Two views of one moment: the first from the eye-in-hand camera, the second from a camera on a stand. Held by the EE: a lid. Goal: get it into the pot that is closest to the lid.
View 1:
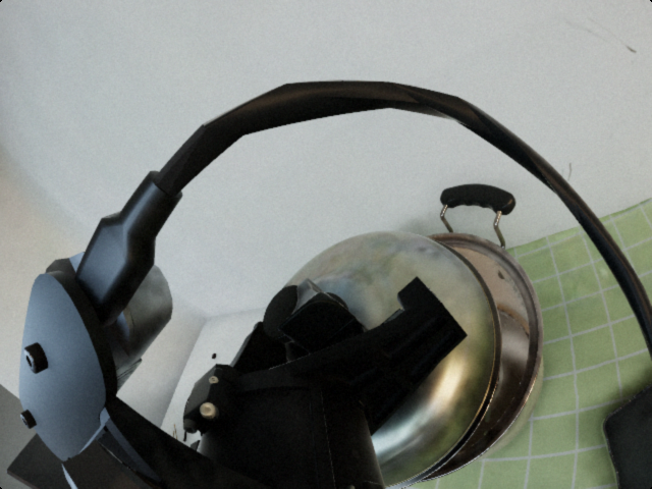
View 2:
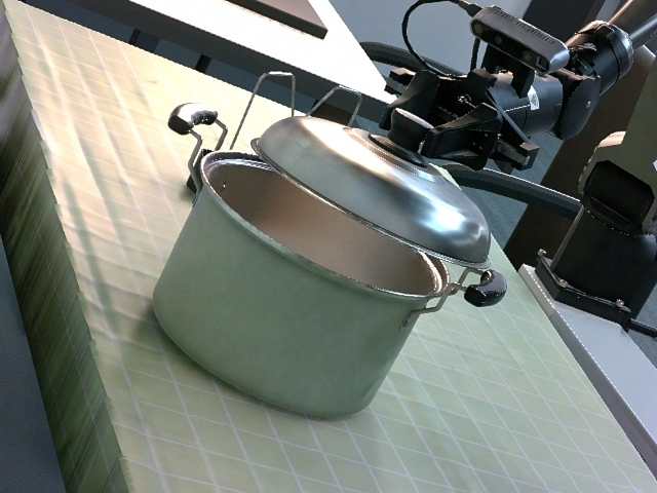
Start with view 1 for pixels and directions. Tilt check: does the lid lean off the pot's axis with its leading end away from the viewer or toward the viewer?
Away
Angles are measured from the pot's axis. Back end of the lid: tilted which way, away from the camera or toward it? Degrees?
Toward the camera, 7°
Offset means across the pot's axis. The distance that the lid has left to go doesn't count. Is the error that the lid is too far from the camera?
Yes
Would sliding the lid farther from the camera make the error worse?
Yes
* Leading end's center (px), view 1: (355, 352)
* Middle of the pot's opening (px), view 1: (402, 343)
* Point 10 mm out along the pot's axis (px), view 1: (395, 338)
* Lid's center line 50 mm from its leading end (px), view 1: (312, 328)
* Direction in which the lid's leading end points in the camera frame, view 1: [0.63, 0.56, 0.54]
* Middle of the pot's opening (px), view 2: (327, 220)
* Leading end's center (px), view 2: (370, 203)
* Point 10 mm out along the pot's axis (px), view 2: (332, 210)
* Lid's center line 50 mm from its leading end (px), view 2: (398, 148)
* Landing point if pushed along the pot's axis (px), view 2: (352, 237)
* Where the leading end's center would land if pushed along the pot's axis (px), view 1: (379, 364)
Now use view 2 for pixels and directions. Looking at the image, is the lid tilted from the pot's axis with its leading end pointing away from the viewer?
No
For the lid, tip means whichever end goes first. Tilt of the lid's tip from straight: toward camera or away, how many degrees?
Toward, 7°
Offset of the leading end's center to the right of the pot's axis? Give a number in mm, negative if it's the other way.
25
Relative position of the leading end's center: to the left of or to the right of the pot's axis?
Right
